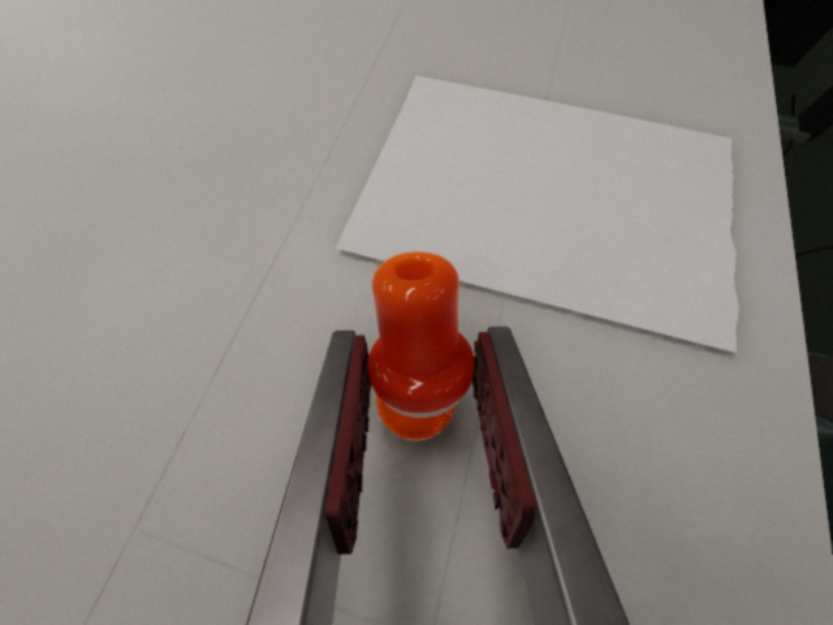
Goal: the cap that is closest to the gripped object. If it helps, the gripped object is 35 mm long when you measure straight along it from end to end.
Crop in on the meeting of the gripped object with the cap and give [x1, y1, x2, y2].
[210, 180, 540, 510]
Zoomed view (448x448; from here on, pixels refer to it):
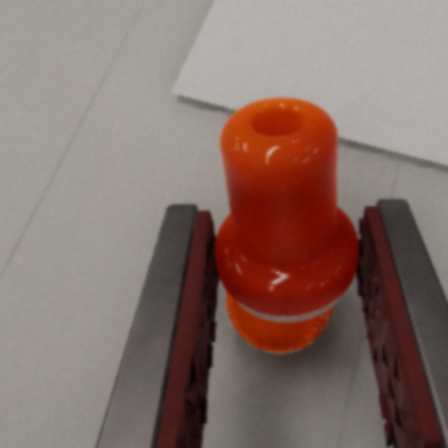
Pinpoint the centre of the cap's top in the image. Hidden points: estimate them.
(279, 294)
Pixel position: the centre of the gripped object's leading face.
(288, 276)
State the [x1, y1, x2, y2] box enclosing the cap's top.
[225, 241, 334, 352]
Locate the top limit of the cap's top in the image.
(279, 241)
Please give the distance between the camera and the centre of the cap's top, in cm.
11.4 cm
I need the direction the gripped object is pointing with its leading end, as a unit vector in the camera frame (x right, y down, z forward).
[0.06, 0.77, 0.63]
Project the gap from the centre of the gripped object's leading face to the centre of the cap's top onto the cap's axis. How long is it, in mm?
Can't tell exactly from nearly end-on: roughly 10 to 23 mm. A look from the side would settle it.
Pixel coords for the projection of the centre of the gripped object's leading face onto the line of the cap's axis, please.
(278, 278)
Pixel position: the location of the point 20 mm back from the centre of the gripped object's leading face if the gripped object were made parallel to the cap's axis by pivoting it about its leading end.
(288, 252)
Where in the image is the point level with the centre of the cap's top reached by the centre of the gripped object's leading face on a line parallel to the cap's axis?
(288, 293)
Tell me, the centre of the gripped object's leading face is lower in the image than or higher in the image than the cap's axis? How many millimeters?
0.4 mm higher
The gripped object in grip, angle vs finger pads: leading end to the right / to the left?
Right
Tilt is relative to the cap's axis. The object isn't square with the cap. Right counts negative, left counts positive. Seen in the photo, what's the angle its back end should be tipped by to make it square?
-3°
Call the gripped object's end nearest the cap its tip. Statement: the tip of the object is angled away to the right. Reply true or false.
true
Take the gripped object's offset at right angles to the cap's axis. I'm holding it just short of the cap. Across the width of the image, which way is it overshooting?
To the right.
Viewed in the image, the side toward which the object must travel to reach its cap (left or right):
Left
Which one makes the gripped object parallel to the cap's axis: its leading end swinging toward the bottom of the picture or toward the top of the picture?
Up
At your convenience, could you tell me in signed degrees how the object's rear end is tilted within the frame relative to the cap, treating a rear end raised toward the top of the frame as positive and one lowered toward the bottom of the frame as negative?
+29°
